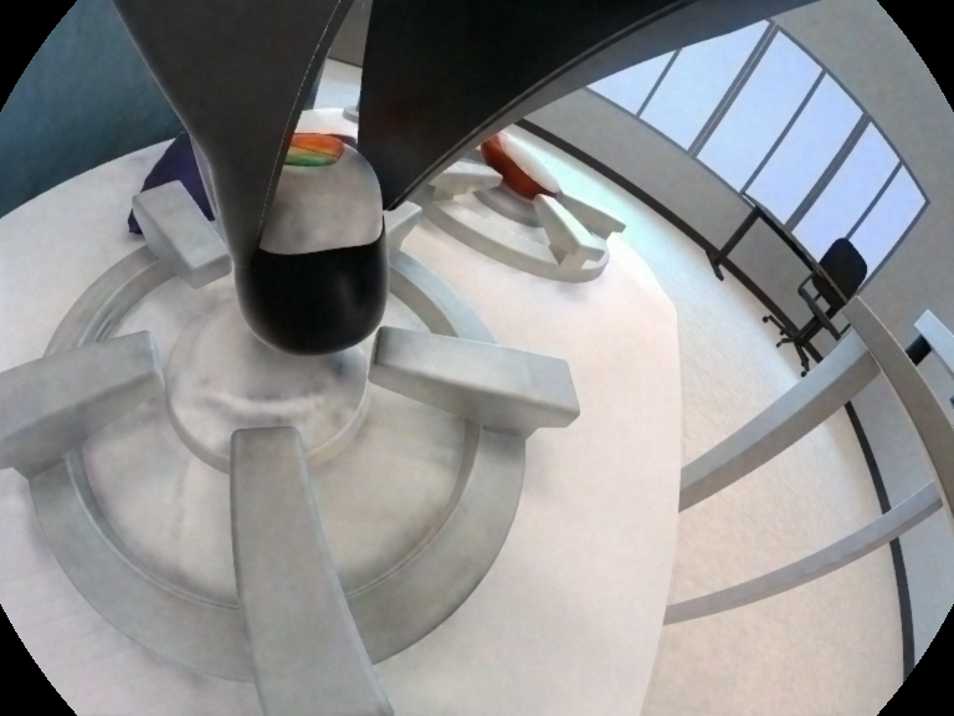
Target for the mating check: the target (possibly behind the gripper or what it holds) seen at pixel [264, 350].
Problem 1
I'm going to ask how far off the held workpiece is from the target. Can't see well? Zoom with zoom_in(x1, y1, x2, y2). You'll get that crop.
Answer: zoom_in(80, 30, 490, 440)
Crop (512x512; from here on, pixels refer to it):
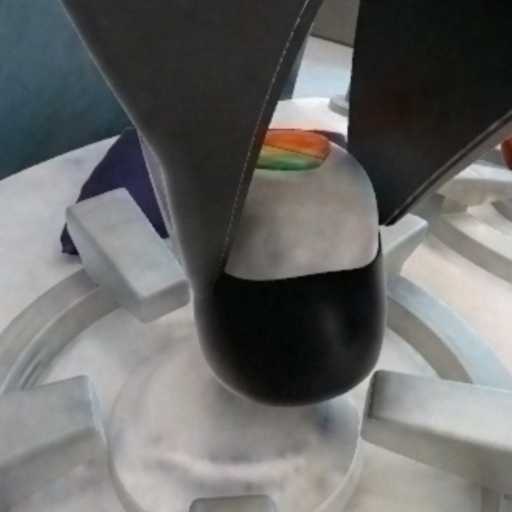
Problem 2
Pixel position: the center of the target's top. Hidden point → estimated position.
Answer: (231, 399)
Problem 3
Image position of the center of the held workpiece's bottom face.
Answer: (287, 332)
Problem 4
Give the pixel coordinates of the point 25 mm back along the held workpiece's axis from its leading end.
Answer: (297, 183)
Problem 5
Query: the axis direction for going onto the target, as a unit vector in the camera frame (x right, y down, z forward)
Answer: [-0.38, 0.62, 0.68]
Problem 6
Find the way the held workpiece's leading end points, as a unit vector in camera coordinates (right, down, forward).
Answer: [-0.30, 0.67, 0.68]
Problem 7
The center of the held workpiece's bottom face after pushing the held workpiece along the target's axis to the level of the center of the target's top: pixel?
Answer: (282, 386)
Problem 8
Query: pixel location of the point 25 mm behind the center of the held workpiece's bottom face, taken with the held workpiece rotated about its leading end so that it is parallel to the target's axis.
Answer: (309, 189)
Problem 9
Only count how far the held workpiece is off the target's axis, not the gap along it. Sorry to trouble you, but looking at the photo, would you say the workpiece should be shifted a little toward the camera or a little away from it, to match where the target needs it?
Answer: toward
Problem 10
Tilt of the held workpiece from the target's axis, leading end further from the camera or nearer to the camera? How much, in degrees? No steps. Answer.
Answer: nearer, 4°
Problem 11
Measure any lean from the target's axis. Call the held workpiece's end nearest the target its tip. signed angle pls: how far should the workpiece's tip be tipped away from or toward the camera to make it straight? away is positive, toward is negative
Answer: +4°
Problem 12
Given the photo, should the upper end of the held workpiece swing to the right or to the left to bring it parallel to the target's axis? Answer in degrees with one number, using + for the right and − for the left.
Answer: 4
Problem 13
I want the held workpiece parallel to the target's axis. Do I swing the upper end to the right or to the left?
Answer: right
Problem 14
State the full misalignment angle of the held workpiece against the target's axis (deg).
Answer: 5°
